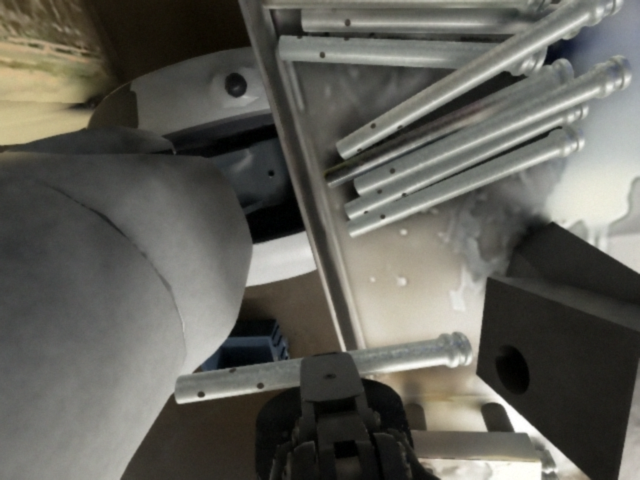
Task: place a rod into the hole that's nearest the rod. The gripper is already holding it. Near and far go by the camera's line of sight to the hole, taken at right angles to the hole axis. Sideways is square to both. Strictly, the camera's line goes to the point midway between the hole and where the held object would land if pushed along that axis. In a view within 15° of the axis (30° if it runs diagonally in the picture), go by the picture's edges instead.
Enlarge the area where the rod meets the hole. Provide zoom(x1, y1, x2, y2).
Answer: zoom(360, 220, 610, 470)
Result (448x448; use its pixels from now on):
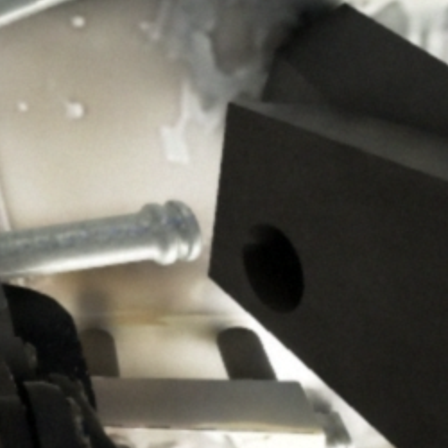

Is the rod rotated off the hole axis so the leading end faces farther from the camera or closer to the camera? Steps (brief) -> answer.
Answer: If it were straight, the rod would be seen about 60° from end-on
It's seen about 64° from end-on
Its rear end leans 64 - 60 = 4° farther from the camera, so its leading end points closer to the camera
=> Closer

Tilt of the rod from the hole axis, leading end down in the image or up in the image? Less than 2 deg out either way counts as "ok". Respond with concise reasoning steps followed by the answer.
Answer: Leading end at [187, 228]
30 mm back along its center line: [72, 245]
If it were straight, that would be at [73, 228]
The difference has a component of 17.5 px down in the image
At about 4.27 px/mm, that's 17.5 / 4.27 = 4.1 mm
Its rear end leans asin(4.1 / 30) = 8° that way, so its leading end points up in the image
=> Up

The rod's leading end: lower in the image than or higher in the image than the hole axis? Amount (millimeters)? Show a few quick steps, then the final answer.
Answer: Leading end at [187, 228], hole at [271, 267]
Gap along the axis ≈ 16.0 mm
Pushed straight in, it lands at [245, 229]
Its miss has a component of 38.4 px up in the image
Scale that way ≈ 4.39 px/mm
Offset = 38.4 / 4.39 = 8.7 mm
=> Higher, 8.7 mm

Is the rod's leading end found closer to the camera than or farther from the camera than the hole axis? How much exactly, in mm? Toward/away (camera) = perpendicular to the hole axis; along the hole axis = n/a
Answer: Farther, 6.6 mm

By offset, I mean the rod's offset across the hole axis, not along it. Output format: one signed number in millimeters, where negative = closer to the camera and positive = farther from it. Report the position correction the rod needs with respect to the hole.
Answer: -6.6

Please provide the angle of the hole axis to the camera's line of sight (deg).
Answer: 54 deg

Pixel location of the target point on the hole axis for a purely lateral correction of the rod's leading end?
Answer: [208, 267]

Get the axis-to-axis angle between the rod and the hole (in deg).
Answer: 9 deg
